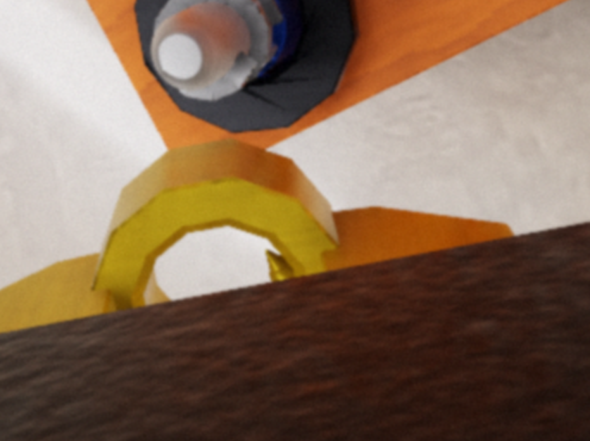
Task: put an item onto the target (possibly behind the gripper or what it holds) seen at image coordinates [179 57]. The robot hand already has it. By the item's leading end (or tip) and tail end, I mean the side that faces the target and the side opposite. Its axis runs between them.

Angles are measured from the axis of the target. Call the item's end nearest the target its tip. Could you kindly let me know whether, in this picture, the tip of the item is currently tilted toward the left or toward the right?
The tip is tilted toward the left.

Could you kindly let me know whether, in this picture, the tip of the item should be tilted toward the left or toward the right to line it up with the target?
The tip should be tilted toward the right.

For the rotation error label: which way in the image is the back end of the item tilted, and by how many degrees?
Right, 16°

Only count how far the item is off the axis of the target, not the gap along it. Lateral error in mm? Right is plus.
7 mm

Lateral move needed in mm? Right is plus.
-7 mm

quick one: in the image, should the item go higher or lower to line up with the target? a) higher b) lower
a

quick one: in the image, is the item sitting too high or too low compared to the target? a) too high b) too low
b

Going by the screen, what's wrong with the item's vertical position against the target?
It's low
